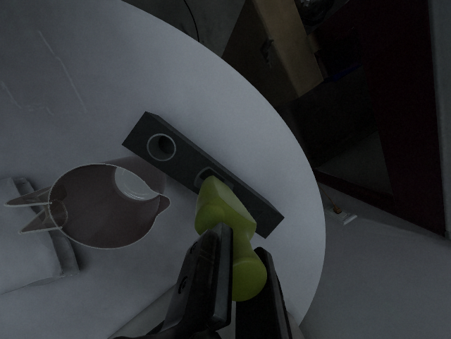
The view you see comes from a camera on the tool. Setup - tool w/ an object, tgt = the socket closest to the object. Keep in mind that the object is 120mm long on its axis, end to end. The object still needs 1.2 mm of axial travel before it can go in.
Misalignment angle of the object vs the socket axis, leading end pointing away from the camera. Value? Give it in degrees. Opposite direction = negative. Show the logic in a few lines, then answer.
If it were straight, the object would be seen about 23° from end-on
It's seen about 20° from end-on
Its tail end leans 23 - 20 = 3° toward the camera, so its leading end points away from the camera
=> +3
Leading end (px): [215, 188]
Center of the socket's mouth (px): [214, 185]
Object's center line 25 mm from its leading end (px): [217, 196]
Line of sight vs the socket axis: 22 deg
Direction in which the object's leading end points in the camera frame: [-0.17, -0.20, 0.96]
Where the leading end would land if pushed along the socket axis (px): [215, 187]
